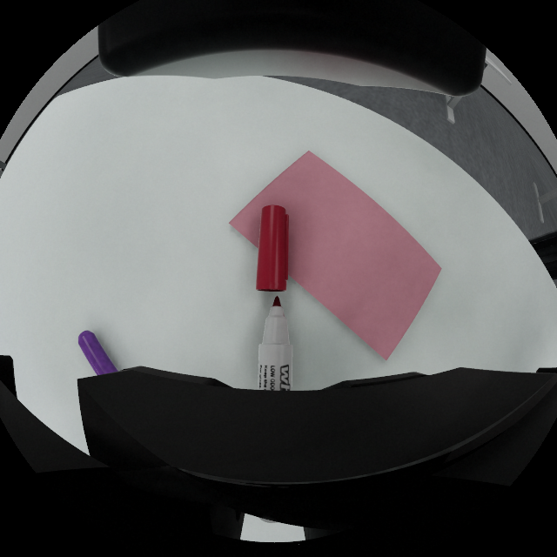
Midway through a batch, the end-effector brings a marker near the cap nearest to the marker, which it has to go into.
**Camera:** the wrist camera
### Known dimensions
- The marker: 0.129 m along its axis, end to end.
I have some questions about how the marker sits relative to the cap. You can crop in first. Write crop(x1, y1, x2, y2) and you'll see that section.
crop(240, 270, 340, 370)
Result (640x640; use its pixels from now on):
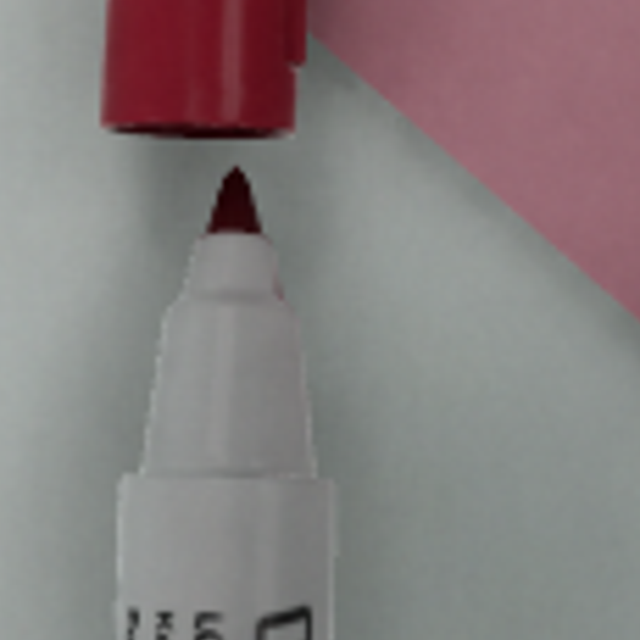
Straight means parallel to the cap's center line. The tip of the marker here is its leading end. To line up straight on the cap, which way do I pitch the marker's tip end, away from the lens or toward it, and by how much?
Toward the lens, 13.3°
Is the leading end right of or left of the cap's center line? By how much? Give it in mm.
Right, 3.1 mm
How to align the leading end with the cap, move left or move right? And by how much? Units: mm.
Left, 3.1 mm
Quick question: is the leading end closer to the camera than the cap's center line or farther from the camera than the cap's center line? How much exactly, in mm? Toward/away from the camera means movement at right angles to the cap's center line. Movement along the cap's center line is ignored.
Can't tell exactly from this view: probably between 18.0 mm closer and 6.0 mm farther. A closer look or another angle would help.
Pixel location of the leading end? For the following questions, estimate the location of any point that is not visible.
[235, 166]
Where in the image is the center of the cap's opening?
[197, 132]
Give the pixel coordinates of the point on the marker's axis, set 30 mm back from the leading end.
[225, 544]
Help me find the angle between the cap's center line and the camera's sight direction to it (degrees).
85.7°
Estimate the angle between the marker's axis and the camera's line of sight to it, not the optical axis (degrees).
73.8°
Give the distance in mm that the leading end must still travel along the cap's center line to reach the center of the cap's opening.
2.5 mm
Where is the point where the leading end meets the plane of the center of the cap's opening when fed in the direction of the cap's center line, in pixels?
[236, 135]
